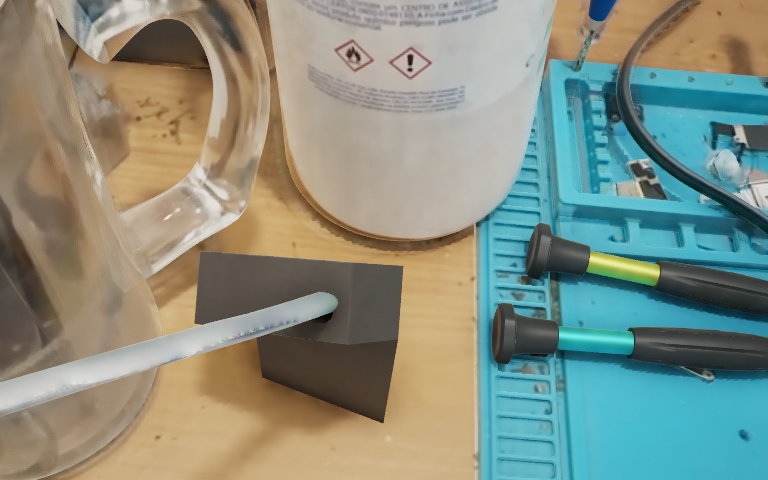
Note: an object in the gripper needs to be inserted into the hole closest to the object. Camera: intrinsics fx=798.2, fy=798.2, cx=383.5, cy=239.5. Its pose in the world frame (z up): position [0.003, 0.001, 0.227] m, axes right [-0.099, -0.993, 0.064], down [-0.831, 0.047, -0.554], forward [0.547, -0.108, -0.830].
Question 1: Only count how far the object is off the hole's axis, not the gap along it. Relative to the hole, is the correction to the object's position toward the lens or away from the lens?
Away from the lens

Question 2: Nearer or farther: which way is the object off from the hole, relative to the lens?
Nearer

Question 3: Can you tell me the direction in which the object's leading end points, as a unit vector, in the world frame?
[0.53, -0.51, -0.68]

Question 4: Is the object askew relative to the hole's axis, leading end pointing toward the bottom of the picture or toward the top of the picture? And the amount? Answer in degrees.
9 degrees up

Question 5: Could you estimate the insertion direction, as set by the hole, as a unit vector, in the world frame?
[0.38, -0.57, -0.73]
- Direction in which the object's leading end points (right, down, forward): [0.42, -0.09, 0.91]

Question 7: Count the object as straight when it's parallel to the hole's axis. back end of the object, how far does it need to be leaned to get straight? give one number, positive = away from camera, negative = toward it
+4°
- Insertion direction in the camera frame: [0.49, 0.06, 0.87]

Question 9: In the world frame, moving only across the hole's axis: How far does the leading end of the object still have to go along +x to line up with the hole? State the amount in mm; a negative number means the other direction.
-0.4
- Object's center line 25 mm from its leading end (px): x=265, y=321
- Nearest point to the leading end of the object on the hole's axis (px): x=313, y=309
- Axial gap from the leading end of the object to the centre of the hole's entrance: 1.6 mm

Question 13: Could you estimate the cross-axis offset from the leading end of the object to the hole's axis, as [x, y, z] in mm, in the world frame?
[-0.4, 3.4, -2.9]
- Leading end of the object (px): x=329, y=300
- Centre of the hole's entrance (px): x=317, y=309
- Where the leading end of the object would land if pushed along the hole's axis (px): x=333, y=300
